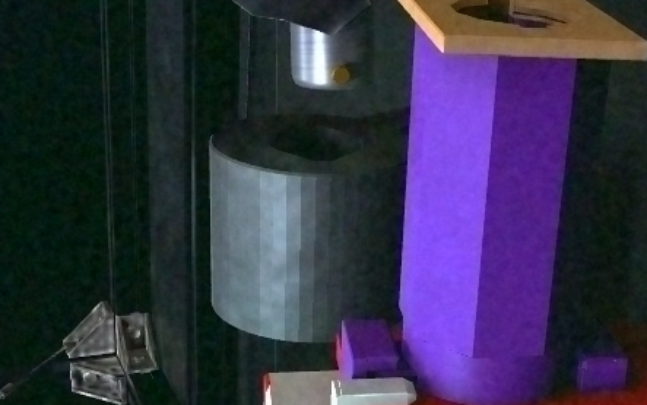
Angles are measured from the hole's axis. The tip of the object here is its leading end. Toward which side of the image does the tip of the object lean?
Right

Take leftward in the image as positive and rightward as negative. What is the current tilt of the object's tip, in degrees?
-3°

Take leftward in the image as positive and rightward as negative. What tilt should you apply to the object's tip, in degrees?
3°

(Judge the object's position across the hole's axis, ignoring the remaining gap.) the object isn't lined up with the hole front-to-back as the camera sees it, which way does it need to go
forward, toward the camera

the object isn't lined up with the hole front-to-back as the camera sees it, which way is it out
back, away from the camera

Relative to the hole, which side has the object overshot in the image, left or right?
Right

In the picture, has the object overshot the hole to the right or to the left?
It has overshot to the right.

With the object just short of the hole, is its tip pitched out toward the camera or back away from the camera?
Out toward the camera

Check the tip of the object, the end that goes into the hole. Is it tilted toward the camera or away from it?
Toward the camera
